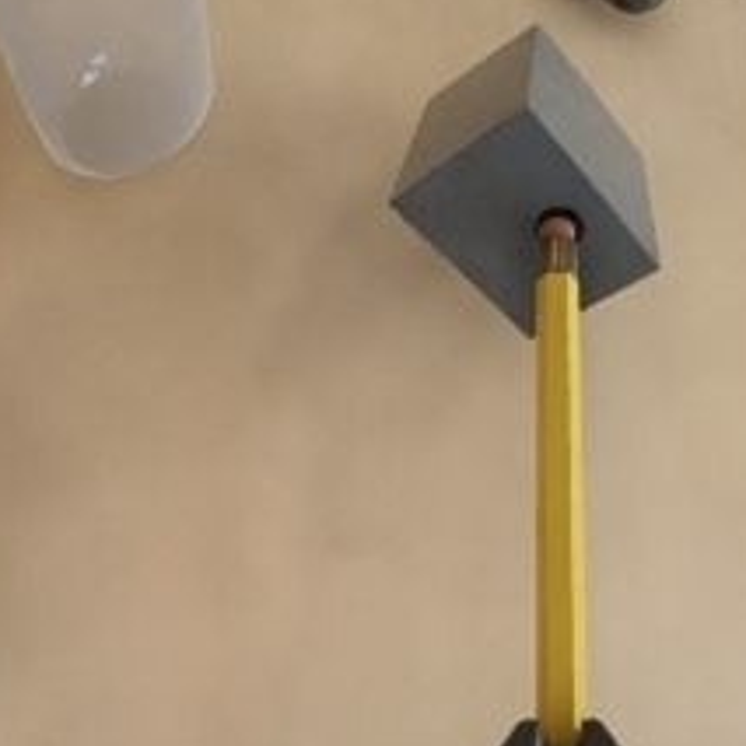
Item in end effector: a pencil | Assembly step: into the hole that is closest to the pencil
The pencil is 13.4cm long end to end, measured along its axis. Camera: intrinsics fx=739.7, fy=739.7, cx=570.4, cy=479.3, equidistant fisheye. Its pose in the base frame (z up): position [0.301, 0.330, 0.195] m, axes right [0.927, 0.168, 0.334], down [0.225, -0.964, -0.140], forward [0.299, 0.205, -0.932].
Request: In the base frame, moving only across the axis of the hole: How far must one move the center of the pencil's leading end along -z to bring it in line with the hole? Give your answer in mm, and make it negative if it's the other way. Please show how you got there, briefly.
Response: Move right ≈ 0.4 mm, along [0.94, 0.16, 0.31]
Move farther from the camera ≈ 0.9 mm, along [0.35, -0.43, -0.83]
z: 0.4 × 0.31 + 0.9 × -0.83 = -0.6 mm
Answer: 0.6

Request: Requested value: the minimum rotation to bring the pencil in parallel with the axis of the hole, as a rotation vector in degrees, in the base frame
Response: [-16, -3, -6]

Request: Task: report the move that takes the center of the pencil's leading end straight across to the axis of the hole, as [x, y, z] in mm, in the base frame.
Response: [0.7, -0.3, -0.6]

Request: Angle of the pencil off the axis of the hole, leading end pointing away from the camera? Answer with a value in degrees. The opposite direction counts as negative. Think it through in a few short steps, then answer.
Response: Leading end at [557, 227]
50 mm back along its center line: [558, 454]
If it were straight, that would be at [554, 404]
The difference has a component of 59.8 px farther from the camera
At about 4.02 px/mm, that's 59.8 / 4.02 = 14.9 mm
Its back end leans asin(14.9 / 50) = 17° that way, so its leading end points closer to the camera
Answer: -17

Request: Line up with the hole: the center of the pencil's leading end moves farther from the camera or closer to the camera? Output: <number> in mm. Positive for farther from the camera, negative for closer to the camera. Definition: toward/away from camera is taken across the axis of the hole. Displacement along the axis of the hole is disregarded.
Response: 0.9

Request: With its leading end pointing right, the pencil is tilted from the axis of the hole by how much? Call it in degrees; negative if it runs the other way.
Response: -1
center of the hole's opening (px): [559, 228]
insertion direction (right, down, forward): [0.00, -0.79, 0.61]
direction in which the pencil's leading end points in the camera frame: [-0.01, -0.94, 0.34]
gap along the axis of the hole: 1.1 mm
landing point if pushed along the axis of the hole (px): [557, 224]
